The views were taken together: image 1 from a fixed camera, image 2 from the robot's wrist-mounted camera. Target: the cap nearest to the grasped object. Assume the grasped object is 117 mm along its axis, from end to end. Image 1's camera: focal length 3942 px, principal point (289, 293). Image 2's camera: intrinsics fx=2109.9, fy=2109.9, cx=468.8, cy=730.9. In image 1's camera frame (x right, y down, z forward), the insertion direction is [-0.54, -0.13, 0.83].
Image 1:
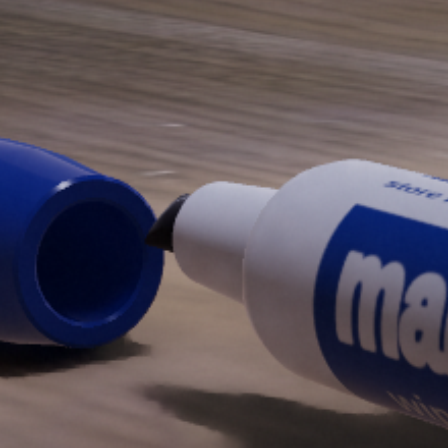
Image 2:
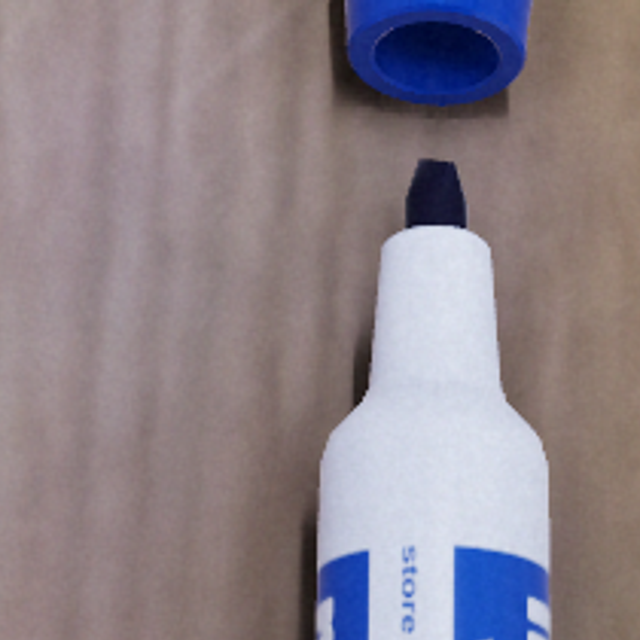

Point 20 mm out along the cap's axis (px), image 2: (429, 274)

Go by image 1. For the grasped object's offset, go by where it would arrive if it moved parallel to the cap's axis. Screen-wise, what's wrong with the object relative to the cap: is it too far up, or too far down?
It's too far up on the screen.

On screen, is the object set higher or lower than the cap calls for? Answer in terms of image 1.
higher

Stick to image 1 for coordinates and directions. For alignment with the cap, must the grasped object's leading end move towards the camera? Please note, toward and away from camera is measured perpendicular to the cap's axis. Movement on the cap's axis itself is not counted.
No
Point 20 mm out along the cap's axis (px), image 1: (212, 292)

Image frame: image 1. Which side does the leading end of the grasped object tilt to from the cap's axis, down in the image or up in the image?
Up

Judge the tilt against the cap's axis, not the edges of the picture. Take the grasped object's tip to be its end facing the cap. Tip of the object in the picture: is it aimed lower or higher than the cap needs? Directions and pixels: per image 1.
higher
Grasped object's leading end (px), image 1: (153, 226)
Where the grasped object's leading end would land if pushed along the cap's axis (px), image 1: (85, 210)

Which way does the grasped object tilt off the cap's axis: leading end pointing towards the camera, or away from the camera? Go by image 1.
Towards

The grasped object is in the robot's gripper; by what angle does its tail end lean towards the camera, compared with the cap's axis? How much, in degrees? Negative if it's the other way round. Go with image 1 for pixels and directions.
-2
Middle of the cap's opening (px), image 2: (436, 59)
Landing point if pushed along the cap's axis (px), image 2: (434, 28)
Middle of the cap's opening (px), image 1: (91, 262)
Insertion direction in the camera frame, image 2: [0.02, -0.97, 0.25]
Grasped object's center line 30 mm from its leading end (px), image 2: (427, 503)
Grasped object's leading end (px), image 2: (430, 152)

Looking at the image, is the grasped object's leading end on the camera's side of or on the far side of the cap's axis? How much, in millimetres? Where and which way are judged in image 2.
Camera's side, 4.6 mm

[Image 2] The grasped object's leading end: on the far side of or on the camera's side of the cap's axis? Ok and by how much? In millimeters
Camera's side, 4.6 mm
